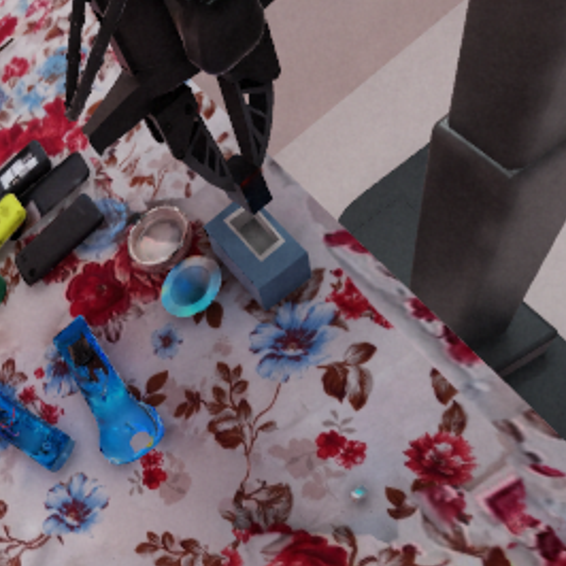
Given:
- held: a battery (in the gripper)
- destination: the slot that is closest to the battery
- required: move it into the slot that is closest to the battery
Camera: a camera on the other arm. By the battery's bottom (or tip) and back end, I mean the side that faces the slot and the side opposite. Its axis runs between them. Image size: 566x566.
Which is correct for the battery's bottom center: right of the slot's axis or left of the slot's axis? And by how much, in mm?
Right, 3.8 mm

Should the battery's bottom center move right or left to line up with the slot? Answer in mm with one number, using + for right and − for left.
-3.8

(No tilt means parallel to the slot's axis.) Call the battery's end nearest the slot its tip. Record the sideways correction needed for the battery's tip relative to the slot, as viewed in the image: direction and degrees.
Left, 7°

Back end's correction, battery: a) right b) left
a

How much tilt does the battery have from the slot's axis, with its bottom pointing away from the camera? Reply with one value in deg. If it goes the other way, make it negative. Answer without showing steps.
-21

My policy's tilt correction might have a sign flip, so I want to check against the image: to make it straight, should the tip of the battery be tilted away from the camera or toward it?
The tip should be tilted away from the camera.

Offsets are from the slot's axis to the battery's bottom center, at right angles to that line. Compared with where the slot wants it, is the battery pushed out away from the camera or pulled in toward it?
Pulled in
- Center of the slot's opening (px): [254, 229]
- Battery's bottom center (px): [251, 198]
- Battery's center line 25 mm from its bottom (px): [237, 169]
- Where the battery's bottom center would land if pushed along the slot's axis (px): [260, 230]
